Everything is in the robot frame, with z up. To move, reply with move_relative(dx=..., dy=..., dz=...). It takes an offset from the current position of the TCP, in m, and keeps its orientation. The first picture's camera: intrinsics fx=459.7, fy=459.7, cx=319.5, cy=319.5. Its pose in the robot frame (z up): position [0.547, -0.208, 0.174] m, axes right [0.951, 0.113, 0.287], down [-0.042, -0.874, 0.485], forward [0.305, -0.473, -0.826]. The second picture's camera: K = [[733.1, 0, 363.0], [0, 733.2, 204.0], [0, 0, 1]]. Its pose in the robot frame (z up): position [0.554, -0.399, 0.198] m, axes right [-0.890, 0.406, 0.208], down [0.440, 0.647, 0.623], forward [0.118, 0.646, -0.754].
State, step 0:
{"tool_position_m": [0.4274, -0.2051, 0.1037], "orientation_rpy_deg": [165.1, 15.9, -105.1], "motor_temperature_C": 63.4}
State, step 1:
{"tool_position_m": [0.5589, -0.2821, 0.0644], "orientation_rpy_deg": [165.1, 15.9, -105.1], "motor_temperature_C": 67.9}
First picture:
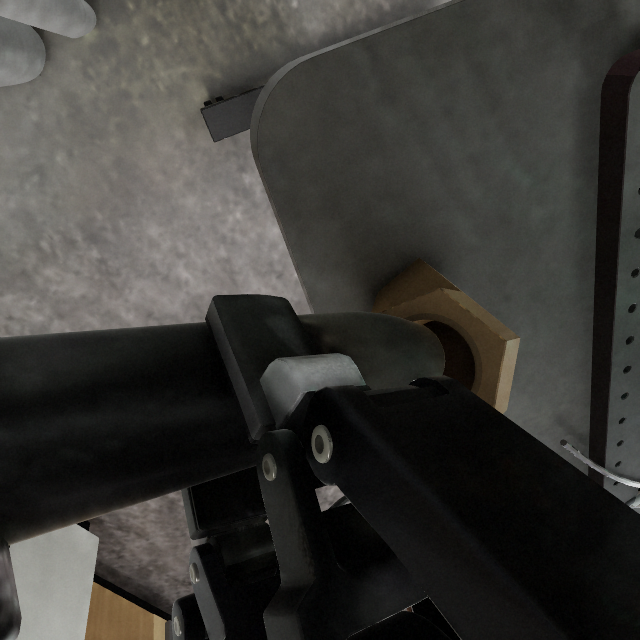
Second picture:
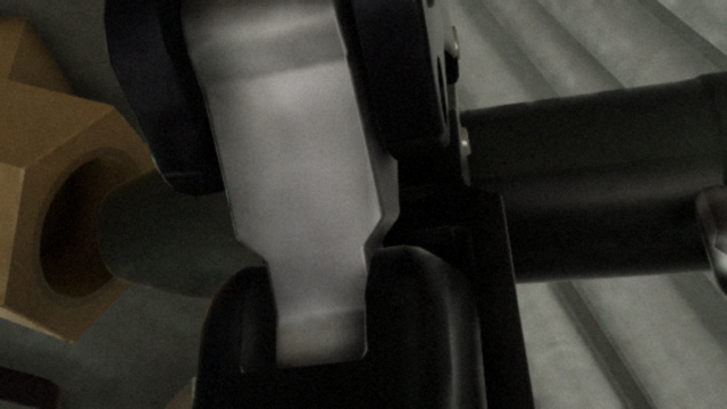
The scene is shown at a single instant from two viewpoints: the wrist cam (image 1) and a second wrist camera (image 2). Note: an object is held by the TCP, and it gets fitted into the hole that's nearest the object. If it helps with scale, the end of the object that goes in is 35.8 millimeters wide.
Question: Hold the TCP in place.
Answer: move_relative(dx=0.0000, dy=0.0000, dz=0.0000)
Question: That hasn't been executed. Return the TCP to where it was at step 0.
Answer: move_relative(dx=-0.1315, dy=0.0770, dz=0.0393)
